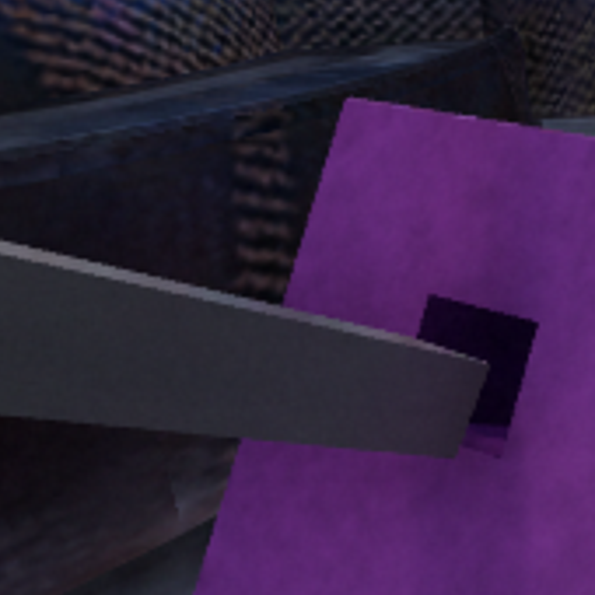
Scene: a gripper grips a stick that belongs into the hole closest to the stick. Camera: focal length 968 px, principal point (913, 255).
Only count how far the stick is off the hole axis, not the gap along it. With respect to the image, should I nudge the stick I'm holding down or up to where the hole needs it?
up

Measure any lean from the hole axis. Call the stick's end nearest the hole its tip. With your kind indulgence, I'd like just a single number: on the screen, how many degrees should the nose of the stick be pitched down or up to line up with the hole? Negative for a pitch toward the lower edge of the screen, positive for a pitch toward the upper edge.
+5°
